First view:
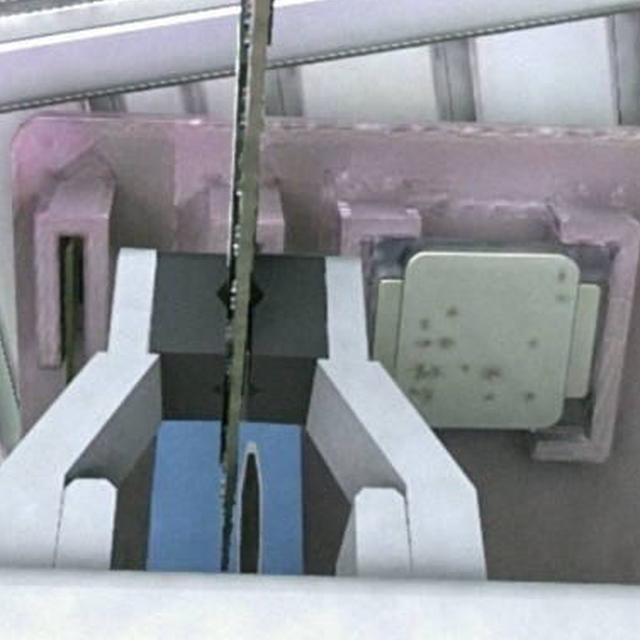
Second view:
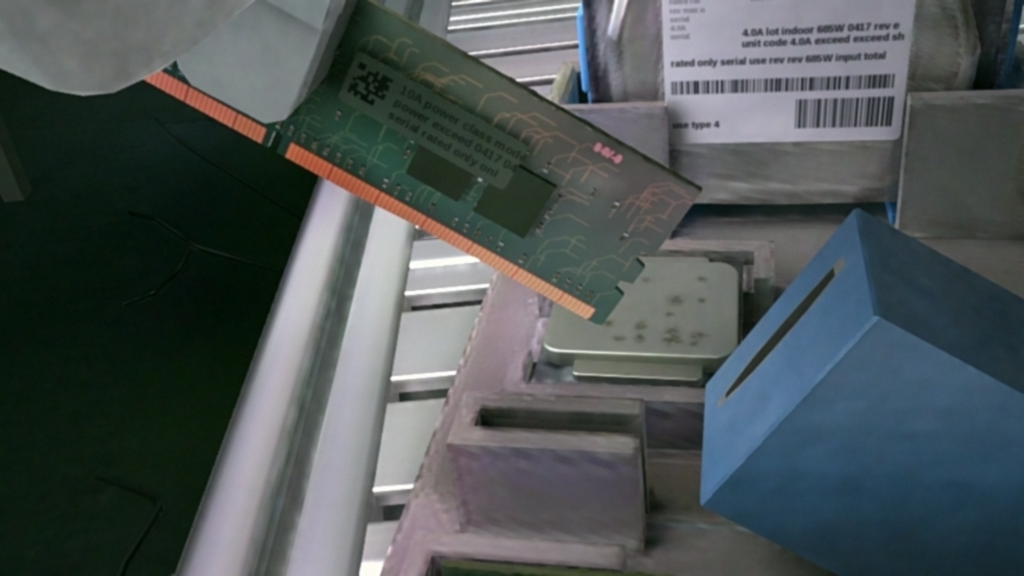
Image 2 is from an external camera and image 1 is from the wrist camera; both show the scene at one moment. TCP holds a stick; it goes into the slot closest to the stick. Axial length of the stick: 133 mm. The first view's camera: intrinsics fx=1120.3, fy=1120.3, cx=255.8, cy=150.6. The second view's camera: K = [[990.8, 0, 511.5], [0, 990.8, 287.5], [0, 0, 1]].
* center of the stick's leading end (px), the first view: (226, 487)
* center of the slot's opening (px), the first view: (250, 524)
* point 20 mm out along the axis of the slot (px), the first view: (253, 481)
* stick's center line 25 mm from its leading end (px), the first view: (230, 424)
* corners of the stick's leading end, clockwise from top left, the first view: (225, 410), (232, 411), (227, 571), (220, 571)
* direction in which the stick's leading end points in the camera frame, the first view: [-0.05, 0.64, 0.76]
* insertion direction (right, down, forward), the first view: [-0.04, 0.66, 0.75]
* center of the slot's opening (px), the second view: (776, 337)
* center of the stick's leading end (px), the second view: (649, 260)
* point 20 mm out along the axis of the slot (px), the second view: (674, 283)
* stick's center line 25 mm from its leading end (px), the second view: (512, 184)
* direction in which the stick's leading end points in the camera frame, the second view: [0.87, 0.48, 0.11]
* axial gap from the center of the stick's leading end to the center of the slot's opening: 27.0 mm
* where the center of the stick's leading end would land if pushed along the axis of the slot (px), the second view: (793, 337)
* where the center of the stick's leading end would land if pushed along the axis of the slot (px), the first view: (224, 545)
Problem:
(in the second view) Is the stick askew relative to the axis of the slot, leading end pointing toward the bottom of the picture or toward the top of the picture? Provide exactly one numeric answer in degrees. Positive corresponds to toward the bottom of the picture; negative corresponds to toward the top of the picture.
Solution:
1
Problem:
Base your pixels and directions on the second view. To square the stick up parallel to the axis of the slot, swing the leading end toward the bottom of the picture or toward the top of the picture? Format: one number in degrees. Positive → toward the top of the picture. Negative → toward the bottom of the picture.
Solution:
1
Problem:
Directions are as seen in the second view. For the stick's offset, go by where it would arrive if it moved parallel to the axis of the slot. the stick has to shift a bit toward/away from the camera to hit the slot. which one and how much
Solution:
away, 6.6 mm
